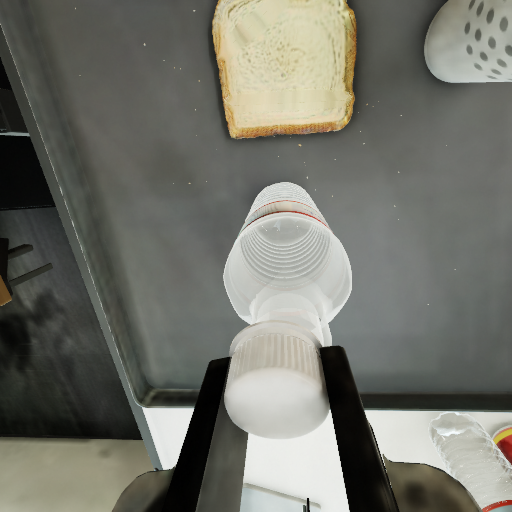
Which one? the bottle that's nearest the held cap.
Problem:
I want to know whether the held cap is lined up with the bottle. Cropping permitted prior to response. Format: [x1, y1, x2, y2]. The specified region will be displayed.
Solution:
[170, 260, 340, 430]
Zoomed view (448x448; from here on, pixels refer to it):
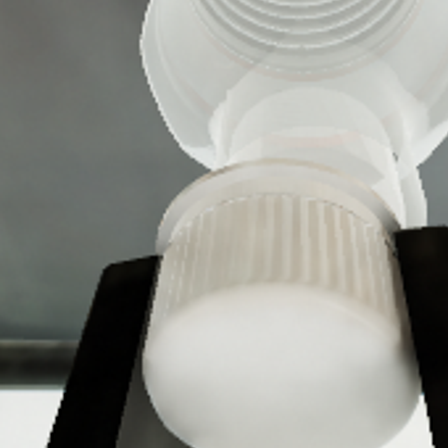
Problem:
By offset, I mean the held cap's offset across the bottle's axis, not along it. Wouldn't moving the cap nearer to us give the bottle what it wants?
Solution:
No
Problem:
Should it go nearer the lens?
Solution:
No
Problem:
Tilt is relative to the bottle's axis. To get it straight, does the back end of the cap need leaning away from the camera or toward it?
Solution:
Toward the camera
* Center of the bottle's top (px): [311, 223]
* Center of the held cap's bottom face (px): [280, 252]
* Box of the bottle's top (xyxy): [220, 145, 406, 293]
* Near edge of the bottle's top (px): [312, 145]
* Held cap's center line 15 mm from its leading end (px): [279, 380]
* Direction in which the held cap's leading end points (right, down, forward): [0.07, -0.44, 0.90]
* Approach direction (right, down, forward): [0.09, -0.38, 0.92]
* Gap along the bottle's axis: 7.2 mm
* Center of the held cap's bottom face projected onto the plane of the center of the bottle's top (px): [281, 209]
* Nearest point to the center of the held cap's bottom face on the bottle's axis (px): [312, 268]
